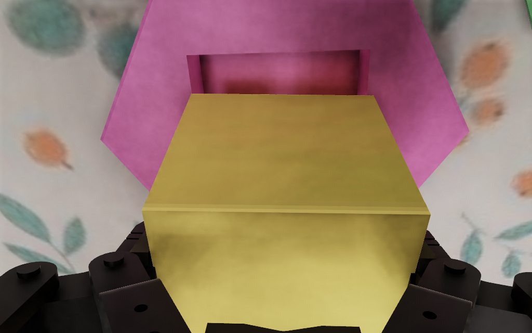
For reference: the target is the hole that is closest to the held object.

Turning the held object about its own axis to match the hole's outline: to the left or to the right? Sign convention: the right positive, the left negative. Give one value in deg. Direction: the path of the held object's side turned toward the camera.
-2
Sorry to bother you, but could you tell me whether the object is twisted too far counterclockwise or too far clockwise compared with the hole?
Clockwise
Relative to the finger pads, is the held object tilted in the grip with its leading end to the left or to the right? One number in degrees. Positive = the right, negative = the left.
0
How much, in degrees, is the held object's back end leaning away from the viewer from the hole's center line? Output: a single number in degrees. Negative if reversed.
1
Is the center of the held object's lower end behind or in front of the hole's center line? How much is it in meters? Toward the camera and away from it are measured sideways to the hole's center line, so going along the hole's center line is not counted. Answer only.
0.013 m behind
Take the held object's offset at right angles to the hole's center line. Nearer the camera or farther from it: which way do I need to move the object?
Nearer the camera.
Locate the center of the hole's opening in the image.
(280, 136)
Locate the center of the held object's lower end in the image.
(281, 172)
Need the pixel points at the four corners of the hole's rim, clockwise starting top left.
(186, 55), (371, 49), (358, 202), (208, 204)
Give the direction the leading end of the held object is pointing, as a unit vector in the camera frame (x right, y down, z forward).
[0.03, -0.55, 0.83]
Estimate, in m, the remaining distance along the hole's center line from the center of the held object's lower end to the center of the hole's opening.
0.009 m
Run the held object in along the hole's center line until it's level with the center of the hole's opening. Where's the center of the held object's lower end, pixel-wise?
(281, 161)
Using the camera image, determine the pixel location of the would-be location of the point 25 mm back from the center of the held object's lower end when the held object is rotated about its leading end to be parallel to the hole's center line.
(280, 209)
